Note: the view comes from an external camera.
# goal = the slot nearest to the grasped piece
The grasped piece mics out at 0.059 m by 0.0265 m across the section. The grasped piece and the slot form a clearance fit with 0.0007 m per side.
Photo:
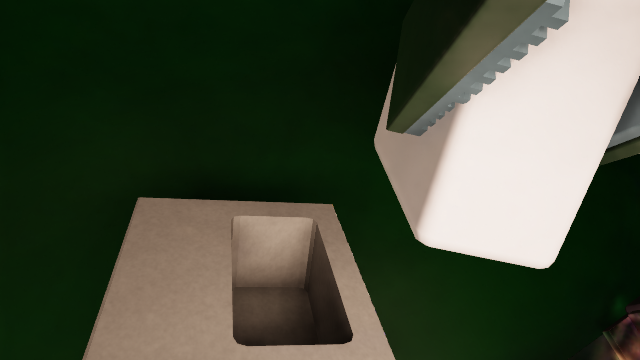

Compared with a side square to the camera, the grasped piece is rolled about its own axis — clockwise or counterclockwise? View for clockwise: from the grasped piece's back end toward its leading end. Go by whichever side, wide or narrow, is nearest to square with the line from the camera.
counterclockwise
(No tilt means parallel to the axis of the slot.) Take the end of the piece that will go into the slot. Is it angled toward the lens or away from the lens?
Toward the lens
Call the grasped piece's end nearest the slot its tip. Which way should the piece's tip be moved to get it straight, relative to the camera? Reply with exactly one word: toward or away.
away
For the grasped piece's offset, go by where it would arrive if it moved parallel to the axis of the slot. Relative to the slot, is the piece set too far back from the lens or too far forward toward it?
Too far forward toward the lens, 10 mm.
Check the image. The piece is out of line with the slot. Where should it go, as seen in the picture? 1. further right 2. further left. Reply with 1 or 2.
2
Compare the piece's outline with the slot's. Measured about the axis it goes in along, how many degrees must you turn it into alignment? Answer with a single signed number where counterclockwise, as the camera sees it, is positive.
+8 degrees
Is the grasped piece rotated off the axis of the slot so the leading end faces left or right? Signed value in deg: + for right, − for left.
-6
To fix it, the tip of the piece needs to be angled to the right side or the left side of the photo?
It needs to be angled to the right side.
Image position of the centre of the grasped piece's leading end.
(441, 198)
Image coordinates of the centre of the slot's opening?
(282, 268)
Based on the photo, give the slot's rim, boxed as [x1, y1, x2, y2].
[230, 215, 356, 346]
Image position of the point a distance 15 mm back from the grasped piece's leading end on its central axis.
(463, 137)
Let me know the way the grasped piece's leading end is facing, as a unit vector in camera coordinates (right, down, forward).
[-0.24, 0.91, 0.34]
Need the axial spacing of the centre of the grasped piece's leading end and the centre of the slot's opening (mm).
33
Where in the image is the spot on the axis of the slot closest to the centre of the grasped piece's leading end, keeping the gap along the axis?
(295, 157)
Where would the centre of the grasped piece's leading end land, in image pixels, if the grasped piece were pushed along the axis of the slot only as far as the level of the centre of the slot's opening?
(413, 315)
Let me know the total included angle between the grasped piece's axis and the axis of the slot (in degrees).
7
